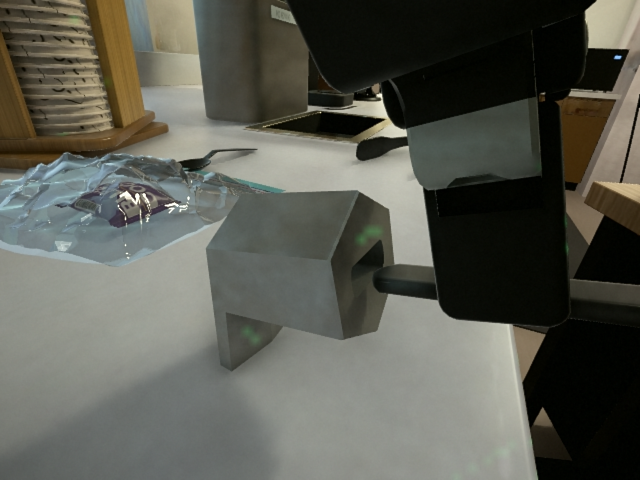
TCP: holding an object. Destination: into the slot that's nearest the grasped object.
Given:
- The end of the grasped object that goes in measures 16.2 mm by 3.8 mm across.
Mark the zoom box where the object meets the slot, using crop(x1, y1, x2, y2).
crop(240, 50, 610, 420)
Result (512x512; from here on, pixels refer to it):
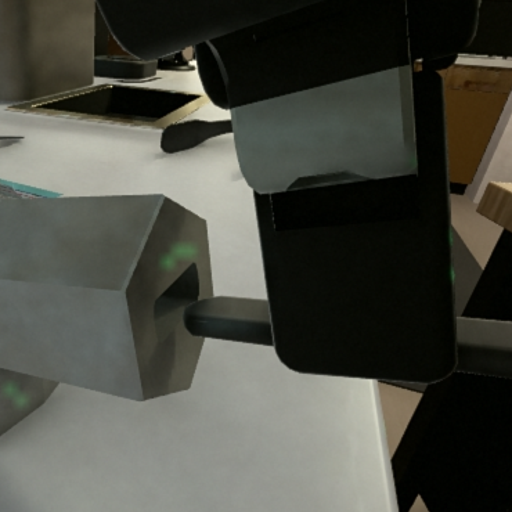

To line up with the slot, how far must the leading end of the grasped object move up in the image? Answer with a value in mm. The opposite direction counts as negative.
2.1

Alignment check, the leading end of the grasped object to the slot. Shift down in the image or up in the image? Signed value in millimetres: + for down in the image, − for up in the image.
-2.1

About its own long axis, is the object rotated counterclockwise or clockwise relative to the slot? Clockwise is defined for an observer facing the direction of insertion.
clockwise

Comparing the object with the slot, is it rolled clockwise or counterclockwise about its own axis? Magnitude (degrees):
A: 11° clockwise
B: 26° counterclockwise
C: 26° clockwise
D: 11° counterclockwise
A

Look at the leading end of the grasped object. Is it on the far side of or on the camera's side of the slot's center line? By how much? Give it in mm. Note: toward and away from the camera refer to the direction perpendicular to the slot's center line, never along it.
0.8 mm to the camera's side

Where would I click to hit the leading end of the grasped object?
(186, 312)

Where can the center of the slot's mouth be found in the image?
(178, 300)

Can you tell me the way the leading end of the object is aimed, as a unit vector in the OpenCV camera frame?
[-0.84, -0.04, 0.54]

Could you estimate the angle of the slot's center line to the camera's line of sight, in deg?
66

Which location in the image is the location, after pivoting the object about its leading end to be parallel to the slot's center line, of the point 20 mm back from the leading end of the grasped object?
(297, 324)

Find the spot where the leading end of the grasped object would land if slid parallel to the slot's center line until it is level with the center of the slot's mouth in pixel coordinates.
(176, 310)
